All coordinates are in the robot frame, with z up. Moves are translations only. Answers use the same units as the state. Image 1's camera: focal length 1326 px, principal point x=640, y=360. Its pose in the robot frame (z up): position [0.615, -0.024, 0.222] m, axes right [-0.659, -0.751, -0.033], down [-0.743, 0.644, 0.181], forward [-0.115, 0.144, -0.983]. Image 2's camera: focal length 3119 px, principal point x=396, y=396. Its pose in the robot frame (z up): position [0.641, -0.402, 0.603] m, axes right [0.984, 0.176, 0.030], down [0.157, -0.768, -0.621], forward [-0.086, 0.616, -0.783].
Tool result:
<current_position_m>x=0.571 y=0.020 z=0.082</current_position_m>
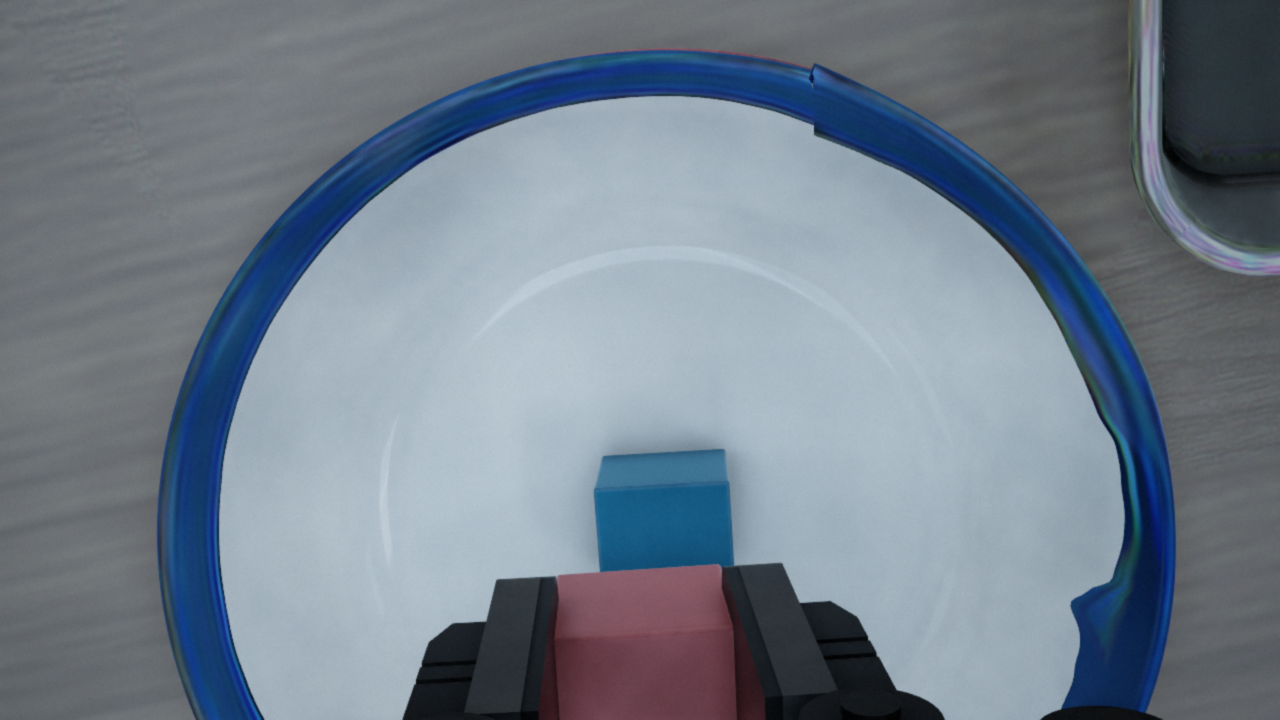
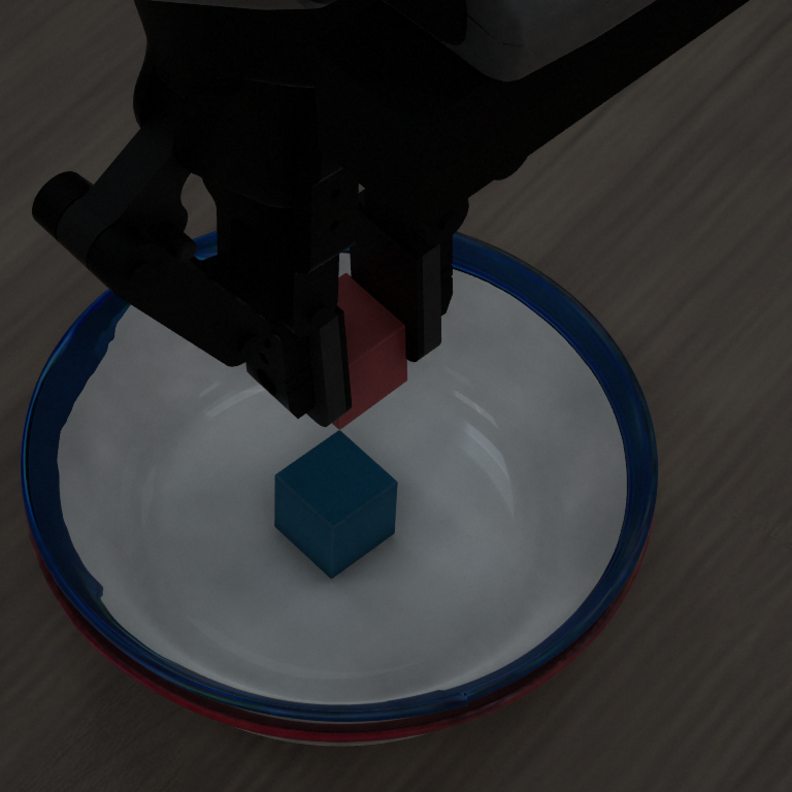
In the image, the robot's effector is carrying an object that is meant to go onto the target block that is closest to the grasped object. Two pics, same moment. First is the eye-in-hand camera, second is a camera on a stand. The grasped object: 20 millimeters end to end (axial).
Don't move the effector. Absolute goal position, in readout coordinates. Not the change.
x=0.571 y=0.020 z=0.082
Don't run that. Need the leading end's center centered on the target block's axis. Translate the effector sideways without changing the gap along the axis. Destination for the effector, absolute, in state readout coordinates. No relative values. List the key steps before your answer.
Now at x=0.571 y=0.020 z=0.082
Move by x=-0.001 y=-0.002 z=0.000
x: 0.571 - 0.001 = 0.570
y: 0.020 - 0.002 = 0.018
z: 0.082 + 0.000 = 0.082
Final answer: x=0.570 y=0.018 z=0.082
